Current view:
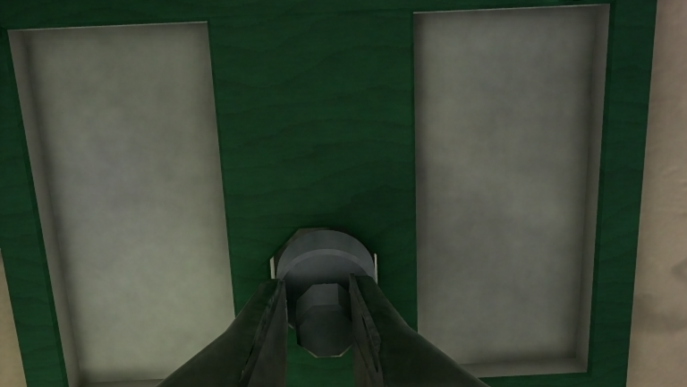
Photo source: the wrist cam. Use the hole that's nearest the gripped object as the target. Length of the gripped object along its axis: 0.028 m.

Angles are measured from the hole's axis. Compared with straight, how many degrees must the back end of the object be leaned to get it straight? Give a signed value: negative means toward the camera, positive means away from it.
-8°
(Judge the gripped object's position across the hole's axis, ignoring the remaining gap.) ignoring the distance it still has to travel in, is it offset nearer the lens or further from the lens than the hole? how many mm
nearer the lens, 3.1 mm
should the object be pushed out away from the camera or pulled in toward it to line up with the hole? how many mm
pushed out away from the camera, 3.1 mm
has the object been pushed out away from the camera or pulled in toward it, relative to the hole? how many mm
pulled in toward the camera, 3.1 mm
